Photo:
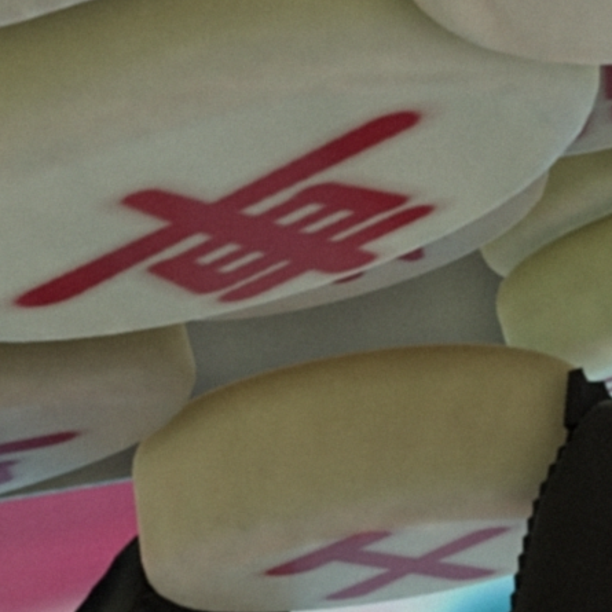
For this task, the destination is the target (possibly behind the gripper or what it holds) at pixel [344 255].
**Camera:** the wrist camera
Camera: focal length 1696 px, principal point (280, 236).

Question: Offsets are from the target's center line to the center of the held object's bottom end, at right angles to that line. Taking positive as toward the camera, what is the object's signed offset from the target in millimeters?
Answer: +2.9 mm
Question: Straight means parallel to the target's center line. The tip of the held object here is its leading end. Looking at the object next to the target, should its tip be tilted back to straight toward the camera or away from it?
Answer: Its tip should be tilted back toward the camera.
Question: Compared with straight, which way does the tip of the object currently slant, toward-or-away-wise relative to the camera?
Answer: Away from the camera
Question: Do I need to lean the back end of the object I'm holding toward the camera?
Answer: No.
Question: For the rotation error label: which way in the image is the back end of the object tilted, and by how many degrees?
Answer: Left, 6°
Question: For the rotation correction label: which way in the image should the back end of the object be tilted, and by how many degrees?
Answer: Right, 6°
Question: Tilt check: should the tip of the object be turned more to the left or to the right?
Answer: left
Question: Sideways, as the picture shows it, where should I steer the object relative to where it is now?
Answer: Further right
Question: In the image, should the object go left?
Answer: No
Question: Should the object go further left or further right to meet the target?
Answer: right
